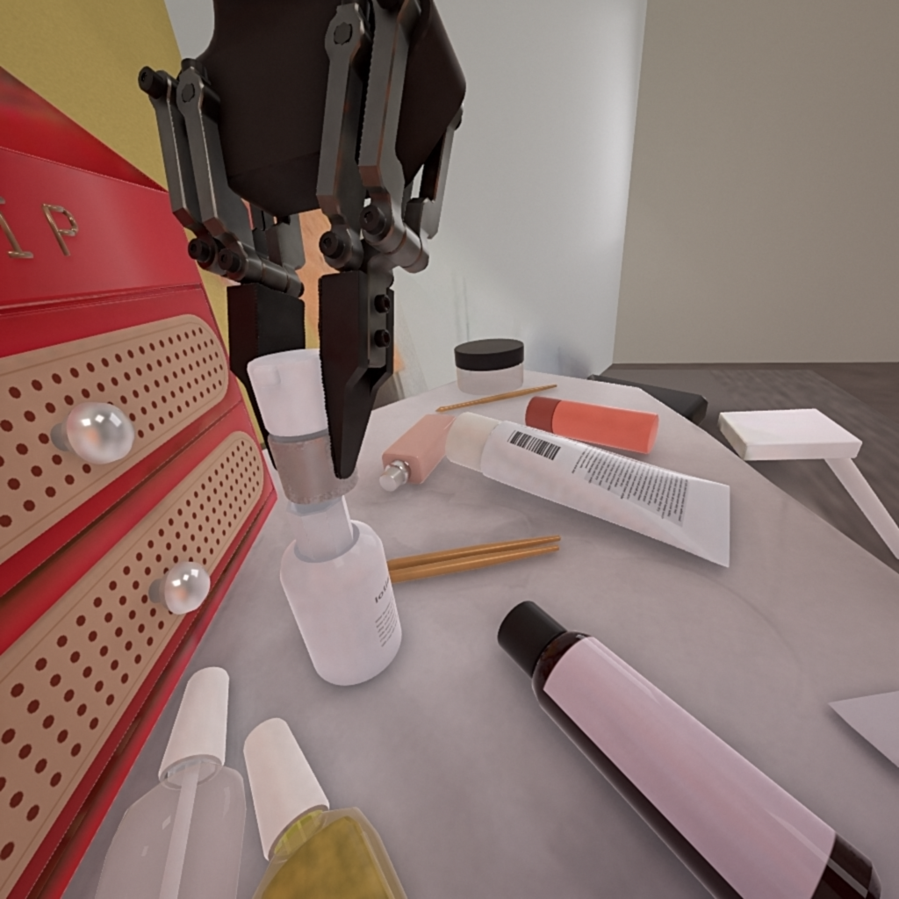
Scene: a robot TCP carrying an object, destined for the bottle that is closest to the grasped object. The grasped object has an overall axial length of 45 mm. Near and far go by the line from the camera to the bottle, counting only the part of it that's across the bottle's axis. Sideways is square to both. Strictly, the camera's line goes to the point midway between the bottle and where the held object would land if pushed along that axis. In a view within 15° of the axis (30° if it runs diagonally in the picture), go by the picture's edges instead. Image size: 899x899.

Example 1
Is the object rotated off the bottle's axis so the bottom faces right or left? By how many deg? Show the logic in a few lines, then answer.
Bottom at (323,486)
30 mm back along its center line: (301,403)
If it were straight, that would be at (300,404)
The difference has a component of 1.5 px right
At about 3.38 px/mm, that's 1.5 / 3.38 = 0.4 mm
Its rear end leans asin(0.4 / 30) = 1° that way, so its bottom points left
Final answer: 1° left

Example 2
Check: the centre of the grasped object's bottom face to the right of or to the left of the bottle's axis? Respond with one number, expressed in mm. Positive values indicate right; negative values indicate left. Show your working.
Bottom at (323,486), bottle at (314,499)
Gap along the axis ≈ 4.9 mm
Pushed straight on, it lands at (327,498)
Its miss has a component of 12.0 px right
Scale that way ≈ 3.01 px/mm
Offset = 12.0 / 3.01 = 4.0 mm
Final answer: 4.0

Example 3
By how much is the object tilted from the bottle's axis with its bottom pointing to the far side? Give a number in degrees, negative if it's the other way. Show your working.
If it were straight, the object would be seen about 62° from end-on
It's seen about 64° from end-on
Its rear end leans 64 - 62 = 2° to the far side, so its bottom points to the near side
Final answer: -2
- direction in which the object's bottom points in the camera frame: [0.10, 0.91, 0.41]
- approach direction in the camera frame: [0.09, 0.89, 0.45]
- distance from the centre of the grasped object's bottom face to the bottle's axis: 4.3 mm
